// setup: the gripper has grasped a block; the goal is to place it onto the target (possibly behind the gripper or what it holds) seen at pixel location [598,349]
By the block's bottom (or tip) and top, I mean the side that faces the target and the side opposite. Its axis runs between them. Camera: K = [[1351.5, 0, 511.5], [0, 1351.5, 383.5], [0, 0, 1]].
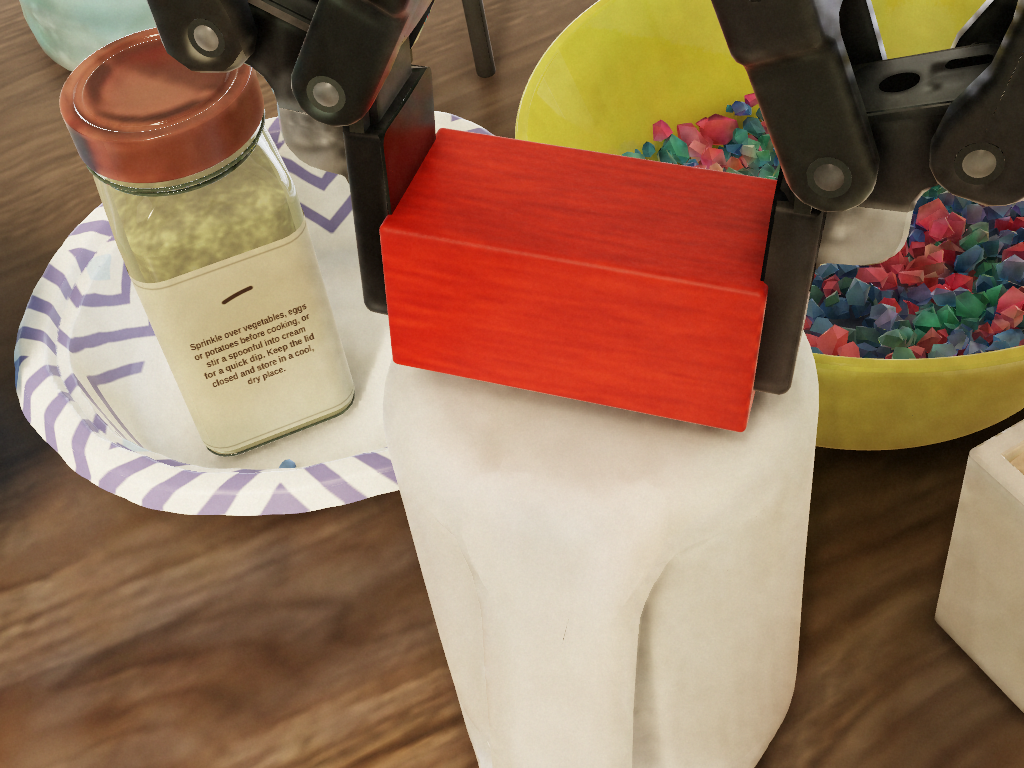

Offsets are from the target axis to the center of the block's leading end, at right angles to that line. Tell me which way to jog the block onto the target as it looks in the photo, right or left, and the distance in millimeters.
Right, 2 millimeters

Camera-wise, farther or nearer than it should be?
Nearer

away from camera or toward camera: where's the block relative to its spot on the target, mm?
toward camera, 2 mm

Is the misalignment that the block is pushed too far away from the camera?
No

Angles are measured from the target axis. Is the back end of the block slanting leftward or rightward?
It slants rightward.

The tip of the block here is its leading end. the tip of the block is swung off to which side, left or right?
left

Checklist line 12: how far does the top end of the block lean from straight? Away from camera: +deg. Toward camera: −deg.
3°
